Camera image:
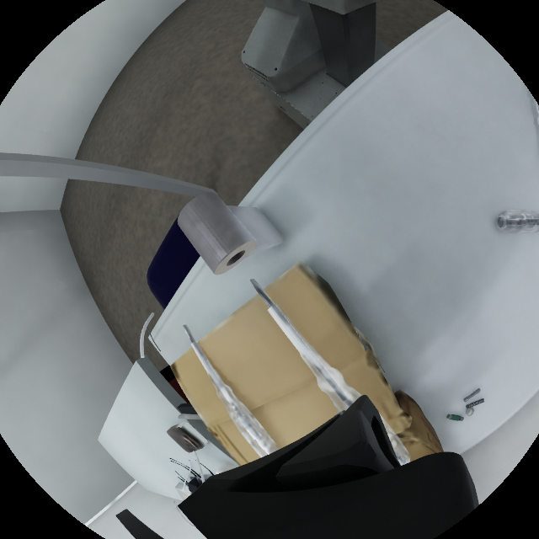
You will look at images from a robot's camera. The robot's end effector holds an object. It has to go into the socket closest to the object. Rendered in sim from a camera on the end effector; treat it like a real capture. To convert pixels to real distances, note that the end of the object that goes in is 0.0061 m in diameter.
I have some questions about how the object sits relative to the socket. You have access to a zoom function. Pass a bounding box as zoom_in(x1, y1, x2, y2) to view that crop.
zoom_in(190, 230, 310, 350)
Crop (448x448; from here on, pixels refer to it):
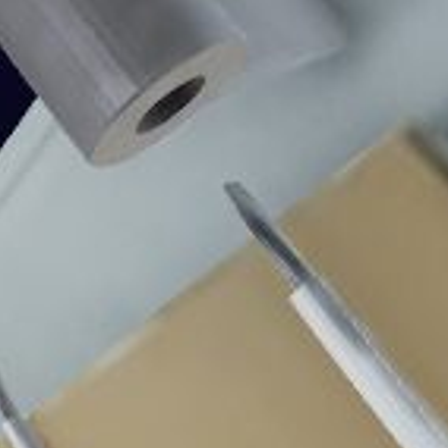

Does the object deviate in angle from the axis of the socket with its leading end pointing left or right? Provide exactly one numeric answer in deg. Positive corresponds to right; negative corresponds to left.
2

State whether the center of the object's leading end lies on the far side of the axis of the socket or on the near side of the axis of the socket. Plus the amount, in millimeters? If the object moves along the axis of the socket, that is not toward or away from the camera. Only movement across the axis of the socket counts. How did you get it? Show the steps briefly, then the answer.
Leading end at x=230, y=184, socket at x=171, y=105
Gap along the axis ≈ 13.6 mm
Pushed straight in, it lands at x=168, y=107
Its miss has a component of 0.2 px to the near side
Scale that way ≈ 1.78 px/mm
Offset = 0.2 / 1.78 = 0.1 mm
Answer: near side, 0.1 mm

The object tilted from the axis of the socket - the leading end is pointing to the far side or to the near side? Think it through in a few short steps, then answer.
If it were straight, the object would be seen about 83° from end-on
It's seen about 76° from end-on
Its back end leans 83 - 76 = 7° to the near side, so its leading end points to the far side
Answer: far side

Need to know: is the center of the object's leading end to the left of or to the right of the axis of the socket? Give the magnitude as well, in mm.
left, 0.5 mm
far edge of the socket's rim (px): x=177, y=113
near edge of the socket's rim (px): x=164, y=96
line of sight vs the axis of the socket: 76°
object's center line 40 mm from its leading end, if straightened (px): x=422, y=412
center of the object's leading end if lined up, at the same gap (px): x=233, y=181
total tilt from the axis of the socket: 7°
